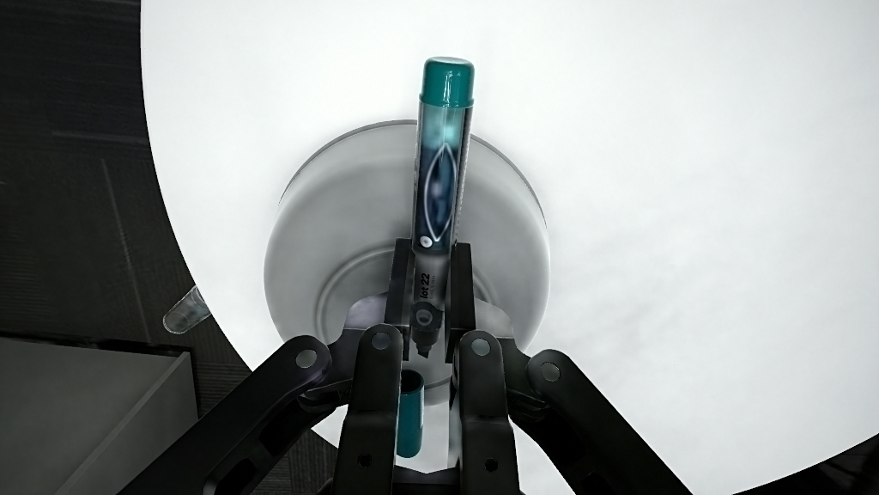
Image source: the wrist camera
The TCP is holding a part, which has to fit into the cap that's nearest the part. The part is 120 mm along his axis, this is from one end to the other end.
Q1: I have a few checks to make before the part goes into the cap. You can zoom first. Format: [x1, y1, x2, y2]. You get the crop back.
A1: [360, 290, 490, 420]
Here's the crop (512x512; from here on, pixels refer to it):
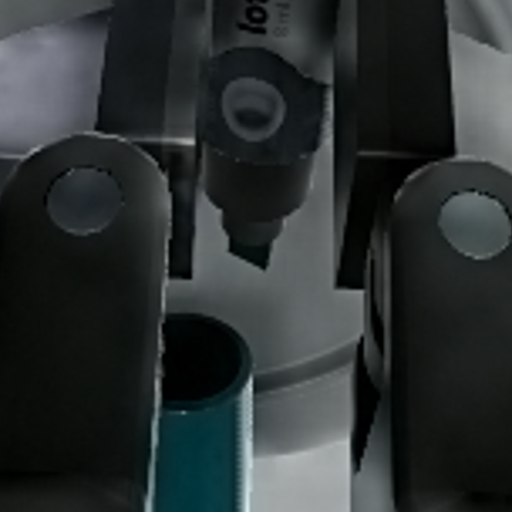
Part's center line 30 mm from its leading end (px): [274, 67]
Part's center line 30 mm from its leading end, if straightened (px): [275, 29]
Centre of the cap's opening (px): [184, 358]
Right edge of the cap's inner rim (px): [241, 362]

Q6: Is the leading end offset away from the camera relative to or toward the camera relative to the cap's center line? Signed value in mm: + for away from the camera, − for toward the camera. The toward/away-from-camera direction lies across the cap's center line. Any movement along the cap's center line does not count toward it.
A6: -0.2
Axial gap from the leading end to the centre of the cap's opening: 15.7 mm
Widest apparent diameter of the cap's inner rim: 116 px
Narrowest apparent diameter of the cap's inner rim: 83 px
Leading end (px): [256, 256]

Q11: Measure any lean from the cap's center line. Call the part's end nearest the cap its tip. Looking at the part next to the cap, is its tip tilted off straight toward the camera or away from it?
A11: Its tip is tilted off away from the camera.

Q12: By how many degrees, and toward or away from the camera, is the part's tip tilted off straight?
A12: 12 degrees, away from the camera.
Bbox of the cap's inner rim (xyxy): [126, 318, 241, 401]
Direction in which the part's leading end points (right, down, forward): [-0.08, 0.81, 0.57]
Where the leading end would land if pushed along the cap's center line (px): [247, 363]

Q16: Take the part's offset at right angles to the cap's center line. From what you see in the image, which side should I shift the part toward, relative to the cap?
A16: The left
